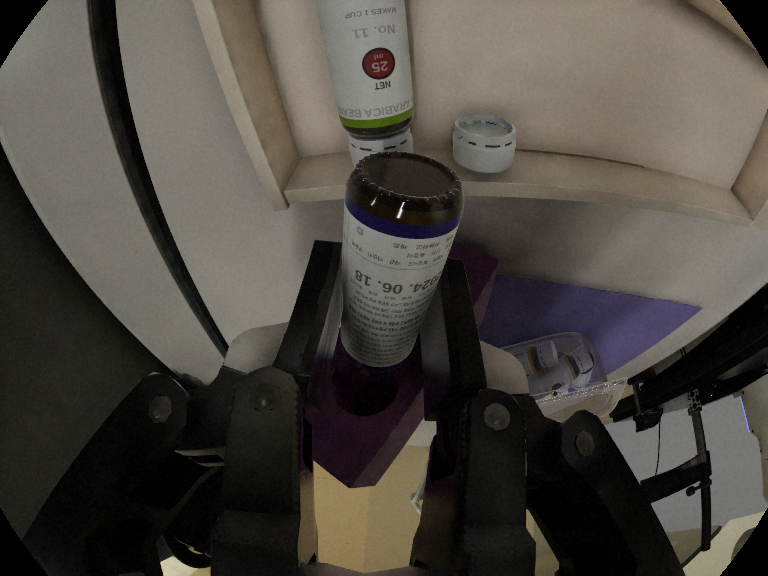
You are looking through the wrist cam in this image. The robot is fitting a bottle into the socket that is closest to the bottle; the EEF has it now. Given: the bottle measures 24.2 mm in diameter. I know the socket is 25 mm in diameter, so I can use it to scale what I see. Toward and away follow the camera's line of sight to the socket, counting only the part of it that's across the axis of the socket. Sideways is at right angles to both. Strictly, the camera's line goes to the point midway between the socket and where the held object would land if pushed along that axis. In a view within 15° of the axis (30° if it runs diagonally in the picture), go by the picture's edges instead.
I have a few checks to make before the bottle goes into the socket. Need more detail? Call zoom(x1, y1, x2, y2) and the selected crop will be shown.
zoom(100, 80, 530, 510)
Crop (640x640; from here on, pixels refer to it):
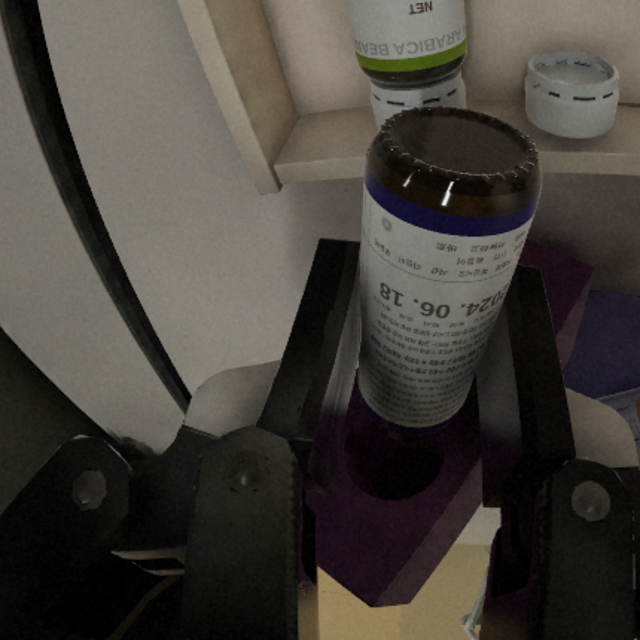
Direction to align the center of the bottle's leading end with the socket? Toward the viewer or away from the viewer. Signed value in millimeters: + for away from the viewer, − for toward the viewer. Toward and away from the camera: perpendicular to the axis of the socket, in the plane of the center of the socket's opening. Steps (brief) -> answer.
Leading end at (408, 407), socket at (393, 450)
Gap along the axis ≈ 4.5 mm
Pushed straight in, it lands at (410, 414)
Its miss has a component of 25.1 px away from the viewer
Scale that way ≈ 3.73 px/mm
Offset = 25.1 / 3.73 = 6.7 mm
Answer: -6.7
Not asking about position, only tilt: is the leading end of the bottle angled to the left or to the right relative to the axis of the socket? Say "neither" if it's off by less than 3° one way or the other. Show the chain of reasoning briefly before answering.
Leading end at (408, 407)
50 mm back along its center line: (438, 251)
If it were straight, that would be at (359, 273)
The difference has a component of 83.0 px to the right
At about 6.48 px/mm, that's 83.0 / 6.48 = 12.8 mm
Its back end leans asin(12.8 / 50) = 15° that way, so its leading end points to the left
Answer: left
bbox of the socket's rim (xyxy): [344, 403, 445, 500]
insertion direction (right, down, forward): [0.12, 0.58, 0.80]
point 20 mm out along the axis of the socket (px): (376, 419)
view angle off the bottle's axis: 29°
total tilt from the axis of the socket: 15°
